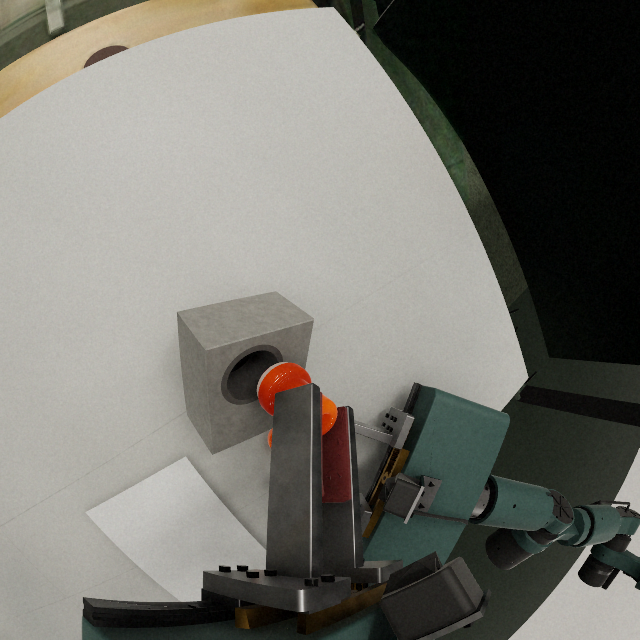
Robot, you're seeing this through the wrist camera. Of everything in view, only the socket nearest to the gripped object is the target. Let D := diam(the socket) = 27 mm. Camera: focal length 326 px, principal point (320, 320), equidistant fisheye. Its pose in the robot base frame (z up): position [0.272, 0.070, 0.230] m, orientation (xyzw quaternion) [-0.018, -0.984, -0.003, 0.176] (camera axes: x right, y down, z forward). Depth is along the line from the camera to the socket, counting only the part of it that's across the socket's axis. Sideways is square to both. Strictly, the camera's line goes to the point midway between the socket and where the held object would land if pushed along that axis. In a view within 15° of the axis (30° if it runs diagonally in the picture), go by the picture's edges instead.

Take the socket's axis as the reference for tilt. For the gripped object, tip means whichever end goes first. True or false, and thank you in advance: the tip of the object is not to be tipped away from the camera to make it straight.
True

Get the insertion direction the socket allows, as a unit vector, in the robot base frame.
[0.38, -0.47, -0.79]

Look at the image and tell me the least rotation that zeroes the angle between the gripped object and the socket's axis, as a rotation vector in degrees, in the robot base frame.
[-10, -5, -2]

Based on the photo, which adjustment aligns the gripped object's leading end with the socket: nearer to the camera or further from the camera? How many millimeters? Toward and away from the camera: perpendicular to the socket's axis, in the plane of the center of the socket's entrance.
11 mm nearer

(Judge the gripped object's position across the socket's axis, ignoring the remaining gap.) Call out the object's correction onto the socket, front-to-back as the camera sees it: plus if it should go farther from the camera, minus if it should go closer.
-11 mm

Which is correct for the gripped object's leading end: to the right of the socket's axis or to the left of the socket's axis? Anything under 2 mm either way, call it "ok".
right
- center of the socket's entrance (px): (253, 376)
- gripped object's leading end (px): (276, 382)
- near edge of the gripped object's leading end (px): (264, 369)
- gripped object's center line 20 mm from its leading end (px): (301, 403)
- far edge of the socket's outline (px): (266, 388)
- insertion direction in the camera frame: [-0.65, -0.46, 0.61]
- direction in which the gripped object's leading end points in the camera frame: [-0.62, -0.31, 0.72]
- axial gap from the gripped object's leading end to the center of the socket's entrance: 4 mm
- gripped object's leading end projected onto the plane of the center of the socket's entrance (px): (272, 378)
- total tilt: 11 degrees
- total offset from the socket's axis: 12 mm
